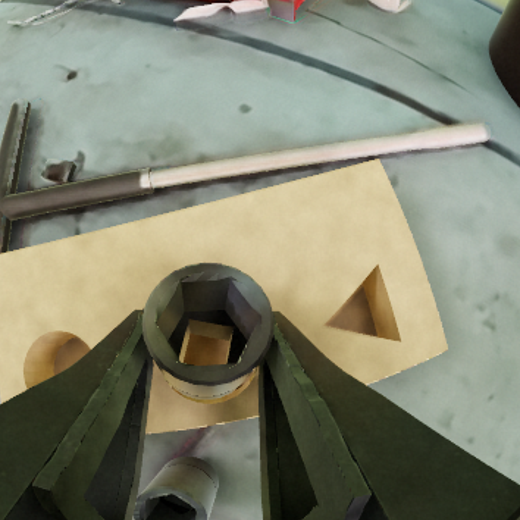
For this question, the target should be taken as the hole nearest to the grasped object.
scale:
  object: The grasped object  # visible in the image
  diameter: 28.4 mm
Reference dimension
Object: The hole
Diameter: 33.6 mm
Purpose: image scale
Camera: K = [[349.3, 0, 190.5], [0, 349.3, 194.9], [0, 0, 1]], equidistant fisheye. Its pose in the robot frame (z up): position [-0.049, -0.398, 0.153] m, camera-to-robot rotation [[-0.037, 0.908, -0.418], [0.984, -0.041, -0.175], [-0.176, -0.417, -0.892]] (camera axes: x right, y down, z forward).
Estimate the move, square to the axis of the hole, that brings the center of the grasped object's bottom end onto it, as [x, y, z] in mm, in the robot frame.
[-0.3, 0.0, 0.0]
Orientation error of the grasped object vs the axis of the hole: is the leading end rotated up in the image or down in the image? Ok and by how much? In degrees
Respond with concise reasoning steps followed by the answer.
Leading end at (205, 355)
30 mm back along its center line: (207, 330)
If it were straight, that would be at (187, 358)
The difference has a component of 28.6 px up in the image
At about 4.21 px/mm, that's 28.6 / 4.21 = 6.8 mm
Its rear end leans asin(6.8 / 30) = 13° that way, so its leading end points down in the image
Answer: 13 deg down
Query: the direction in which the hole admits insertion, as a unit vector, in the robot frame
[0.00, 0.00, -1.00]
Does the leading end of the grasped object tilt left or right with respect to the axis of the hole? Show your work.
Leading end at (205, 355)
30 mm back along its center line: (207, 330)
If it were straight, that would be at (187, 358)
The difference has a component of 19.3 px right
At about 4.29 px/mm, that's 19.3 / 4.29 = 4.5 mm
Its rear end leans asin(4.5 / 30) = 9° that way, so its leading end points left
Answer: Left
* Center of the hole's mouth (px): (208, 354)
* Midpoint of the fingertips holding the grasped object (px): (207, 328)
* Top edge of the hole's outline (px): (207, 304)
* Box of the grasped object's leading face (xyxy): [159, 313, 251, 400]
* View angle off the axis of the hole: 8 deg
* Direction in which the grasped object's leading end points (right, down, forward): [0.02, 0.62, 0.79]
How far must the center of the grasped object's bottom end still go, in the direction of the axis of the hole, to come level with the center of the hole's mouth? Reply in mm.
Unclear when looking along the axis: about 1 to 14 mm. A side view would help.
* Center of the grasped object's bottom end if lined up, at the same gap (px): (205, 354)
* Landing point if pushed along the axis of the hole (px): (208, 355)
